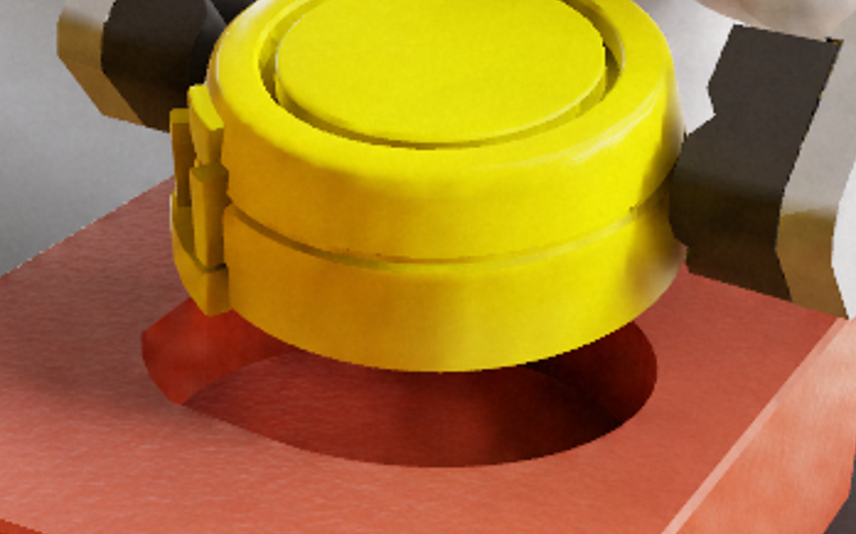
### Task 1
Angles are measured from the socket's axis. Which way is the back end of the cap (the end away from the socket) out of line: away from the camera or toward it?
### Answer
Toward it

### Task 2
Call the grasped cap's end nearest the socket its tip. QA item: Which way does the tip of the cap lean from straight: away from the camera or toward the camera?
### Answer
The tip leans 10° away from the camera.

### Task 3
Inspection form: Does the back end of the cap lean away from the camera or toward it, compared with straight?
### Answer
The back end leans 10° toward the camera.

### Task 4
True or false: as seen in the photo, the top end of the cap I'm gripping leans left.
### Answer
True

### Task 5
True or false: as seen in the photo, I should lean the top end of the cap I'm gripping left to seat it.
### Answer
False

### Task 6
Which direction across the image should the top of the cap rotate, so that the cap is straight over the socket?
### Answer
Right

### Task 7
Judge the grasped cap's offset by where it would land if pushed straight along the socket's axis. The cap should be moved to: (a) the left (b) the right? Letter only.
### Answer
a
